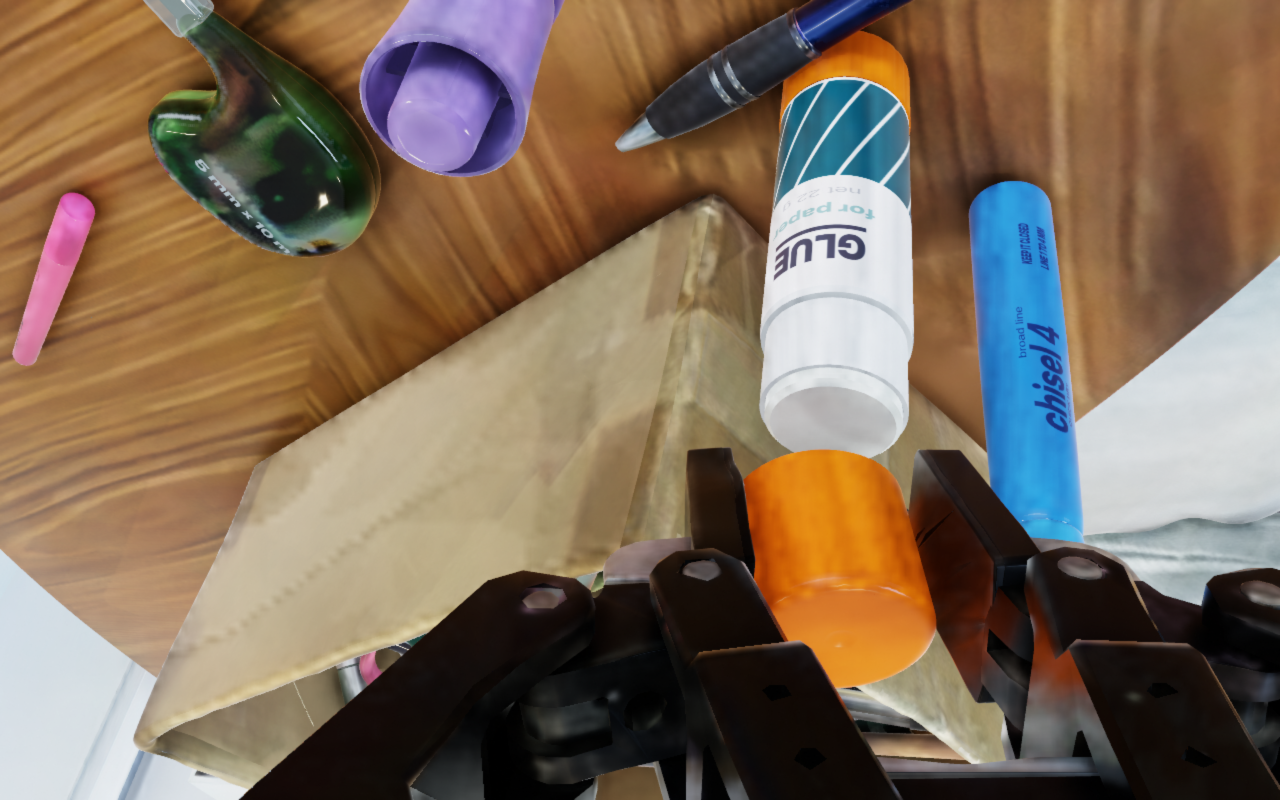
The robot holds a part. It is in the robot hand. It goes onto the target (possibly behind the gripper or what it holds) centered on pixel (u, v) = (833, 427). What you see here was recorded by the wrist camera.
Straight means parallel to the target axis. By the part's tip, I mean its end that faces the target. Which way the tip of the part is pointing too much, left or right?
It points too much to the left.
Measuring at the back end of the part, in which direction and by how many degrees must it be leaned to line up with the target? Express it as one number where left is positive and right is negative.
+10°
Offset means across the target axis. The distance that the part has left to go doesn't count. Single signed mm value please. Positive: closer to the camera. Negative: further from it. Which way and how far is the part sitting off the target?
-2.1
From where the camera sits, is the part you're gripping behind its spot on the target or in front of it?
Behind
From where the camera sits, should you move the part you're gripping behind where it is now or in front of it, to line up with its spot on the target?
In front
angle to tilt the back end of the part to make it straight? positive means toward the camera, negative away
-8°
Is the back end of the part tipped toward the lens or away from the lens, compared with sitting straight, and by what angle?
Toward the lens, 8°
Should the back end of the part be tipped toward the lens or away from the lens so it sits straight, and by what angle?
Away from the lens, 8°
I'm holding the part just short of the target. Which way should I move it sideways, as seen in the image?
Right.
